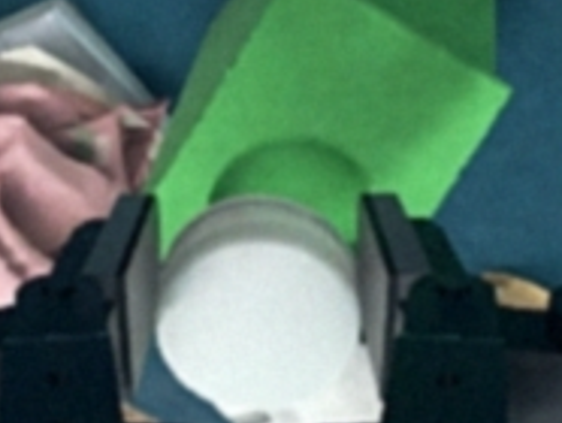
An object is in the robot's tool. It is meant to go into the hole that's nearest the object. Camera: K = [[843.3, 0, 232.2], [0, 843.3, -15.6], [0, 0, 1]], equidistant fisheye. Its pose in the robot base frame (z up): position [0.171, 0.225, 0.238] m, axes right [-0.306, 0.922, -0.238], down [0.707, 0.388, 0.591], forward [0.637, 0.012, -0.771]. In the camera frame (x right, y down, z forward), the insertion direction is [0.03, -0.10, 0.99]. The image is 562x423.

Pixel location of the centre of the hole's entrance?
x=292, y=216
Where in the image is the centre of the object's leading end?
x=258, y=284
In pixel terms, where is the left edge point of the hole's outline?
x=206, y=221
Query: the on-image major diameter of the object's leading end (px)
195 px
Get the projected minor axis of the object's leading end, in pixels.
172 px
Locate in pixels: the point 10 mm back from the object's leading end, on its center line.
x=258, y=307
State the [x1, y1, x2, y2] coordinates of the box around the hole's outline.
[206, 135, 377, 292]
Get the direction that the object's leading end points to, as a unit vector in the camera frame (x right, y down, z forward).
[0.03, -0.09, 1.00]
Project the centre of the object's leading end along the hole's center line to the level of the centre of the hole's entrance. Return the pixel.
x=258, y=224
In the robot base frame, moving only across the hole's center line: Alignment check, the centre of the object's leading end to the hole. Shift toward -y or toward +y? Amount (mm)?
+y, 6 mm
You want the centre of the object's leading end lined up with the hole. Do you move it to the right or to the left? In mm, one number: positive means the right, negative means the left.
+8
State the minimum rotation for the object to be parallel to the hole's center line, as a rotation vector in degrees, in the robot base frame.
[0, 0, 0]
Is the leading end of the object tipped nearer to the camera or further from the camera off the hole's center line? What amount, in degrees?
0 degrees
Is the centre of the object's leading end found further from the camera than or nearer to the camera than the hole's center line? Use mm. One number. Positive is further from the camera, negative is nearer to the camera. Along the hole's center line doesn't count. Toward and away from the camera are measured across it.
+1
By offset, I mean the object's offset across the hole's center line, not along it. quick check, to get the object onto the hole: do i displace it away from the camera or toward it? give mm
toward the camera, 1 mm
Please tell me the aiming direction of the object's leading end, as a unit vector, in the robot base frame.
[0.56, 0.01, -0.83]
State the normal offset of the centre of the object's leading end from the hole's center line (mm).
8 mm
